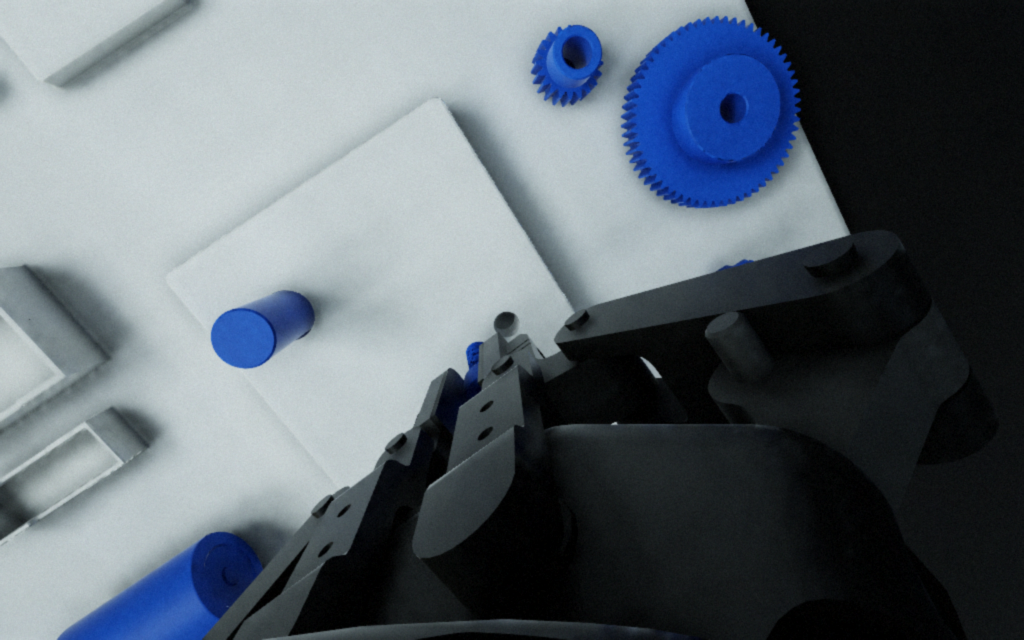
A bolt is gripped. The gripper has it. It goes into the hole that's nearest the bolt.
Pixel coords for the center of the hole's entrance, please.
[507, 324]

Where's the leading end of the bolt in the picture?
[478, 351]

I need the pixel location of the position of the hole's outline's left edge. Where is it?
[494, 324]

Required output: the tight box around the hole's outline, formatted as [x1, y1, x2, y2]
[494, 312, 519, 337]

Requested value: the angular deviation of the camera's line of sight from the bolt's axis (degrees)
26

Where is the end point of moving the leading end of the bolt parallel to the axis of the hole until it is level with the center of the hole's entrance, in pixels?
[476, 347]

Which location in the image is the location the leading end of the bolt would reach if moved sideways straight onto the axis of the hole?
[509, 328]

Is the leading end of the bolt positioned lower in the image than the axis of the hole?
Yes

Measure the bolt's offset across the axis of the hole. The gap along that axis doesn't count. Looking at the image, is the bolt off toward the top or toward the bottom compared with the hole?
It's off toward the bottom of the image.

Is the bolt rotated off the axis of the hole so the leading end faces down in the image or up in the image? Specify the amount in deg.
Can't tell exactly from this view: somewhere between 17° up and 19° down. A closer look or another angle would help.

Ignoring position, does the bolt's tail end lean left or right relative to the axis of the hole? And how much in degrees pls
Unclear from this view: somewhere between 2° left and 34° right. A closer look or another angle would help.
